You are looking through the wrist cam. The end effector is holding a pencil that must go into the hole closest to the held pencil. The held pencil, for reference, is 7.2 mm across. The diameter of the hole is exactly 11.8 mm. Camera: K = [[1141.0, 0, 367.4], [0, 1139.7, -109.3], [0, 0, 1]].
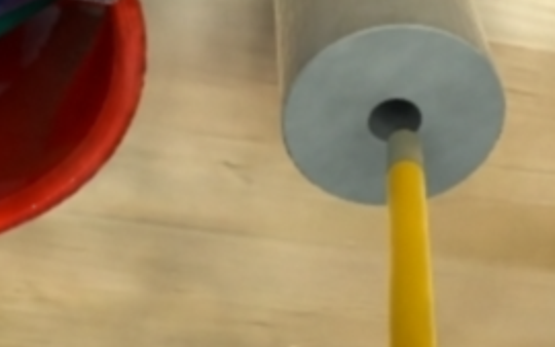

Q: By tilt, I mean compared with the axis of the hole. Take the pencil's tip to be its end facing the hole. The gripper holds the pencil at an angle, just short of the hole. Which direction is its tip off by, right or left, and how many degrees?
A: Right, 4.5 degrees
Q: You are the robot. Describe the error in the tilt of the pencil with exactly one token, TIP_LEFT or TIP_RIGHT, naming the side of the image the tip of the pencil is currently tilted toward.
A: TIP_RIGHT
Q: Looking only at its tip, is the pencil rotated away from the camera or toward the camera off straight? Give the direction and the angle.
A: Away from the camera, 12.1°
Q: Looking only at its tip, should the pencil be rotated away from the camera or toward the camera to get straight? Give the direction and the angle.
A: Toward the camera, 12.1°
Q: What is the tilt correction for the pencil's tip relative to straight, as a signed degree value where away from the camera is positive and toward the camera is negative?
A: -12.1°
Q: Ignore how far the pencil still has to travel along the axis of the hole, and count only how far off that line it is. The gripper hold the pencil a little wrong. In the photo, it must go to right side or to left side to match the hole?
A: Left side
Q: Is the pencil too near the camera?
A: Yes
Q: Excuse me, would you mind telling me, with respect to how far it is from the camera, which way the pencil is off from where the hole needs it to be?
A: Too near the camera
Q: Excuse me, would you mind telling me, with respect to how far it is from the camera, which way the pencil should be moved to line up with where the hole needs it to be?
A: Farther from the camera
